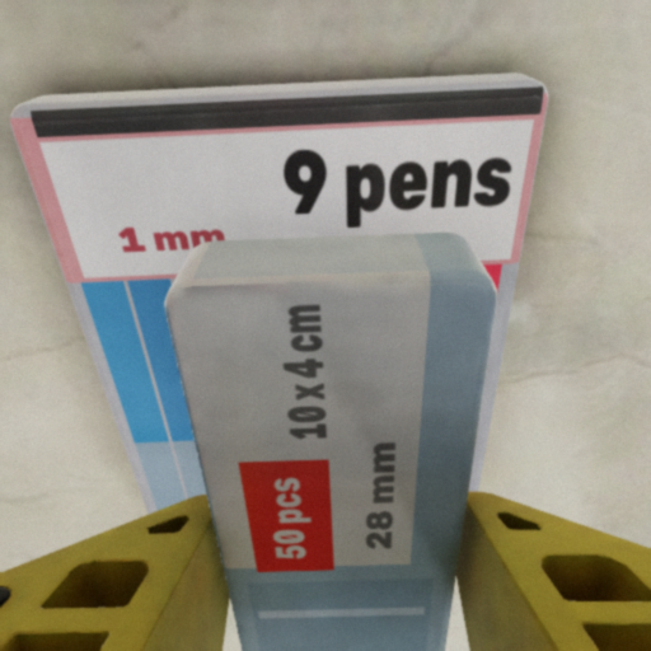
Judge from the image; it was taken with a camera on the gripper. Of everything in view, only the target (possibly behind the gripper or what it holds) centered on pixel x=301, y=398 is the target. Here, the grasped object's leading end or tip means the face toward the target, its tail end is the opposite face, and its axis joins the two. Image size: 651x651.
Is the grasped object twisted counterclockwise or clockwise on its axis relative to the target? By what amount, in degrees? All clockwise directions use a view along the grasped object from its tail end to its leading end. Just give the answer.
0 degrees

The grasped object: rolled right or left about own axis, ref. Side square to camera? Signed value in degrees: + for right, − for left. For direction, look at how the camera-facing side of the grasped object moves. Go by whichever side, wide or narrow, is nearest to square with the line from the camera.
0

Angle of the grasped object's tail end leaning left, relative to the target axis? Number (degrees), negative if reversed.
1

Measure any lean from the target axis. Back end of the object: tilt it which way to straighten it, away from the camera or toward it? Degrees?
Away from the camera, 2°

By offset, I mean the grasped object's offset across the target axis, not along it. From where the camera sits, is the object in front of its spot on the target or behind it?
in front

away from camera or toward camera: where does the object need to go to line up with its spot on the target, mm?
away from camera, 8.5 mm

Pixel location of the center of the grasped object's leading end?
[338, 495]

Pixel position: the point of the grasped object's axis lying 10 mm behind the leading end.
[339, 543]

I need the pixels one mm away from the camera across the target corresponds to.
3.1

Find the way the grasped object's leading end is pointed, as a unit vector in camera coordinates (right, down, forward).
[0.00, -0.52, 0.86]

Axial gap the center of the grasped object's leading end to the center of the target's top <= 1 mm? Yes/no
No

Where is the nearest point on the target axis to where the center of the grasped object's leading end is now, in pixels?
[297, 525]

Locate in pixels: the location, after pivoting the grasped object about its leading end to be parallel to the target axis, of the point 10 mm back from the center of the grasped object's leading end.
[340, 545]
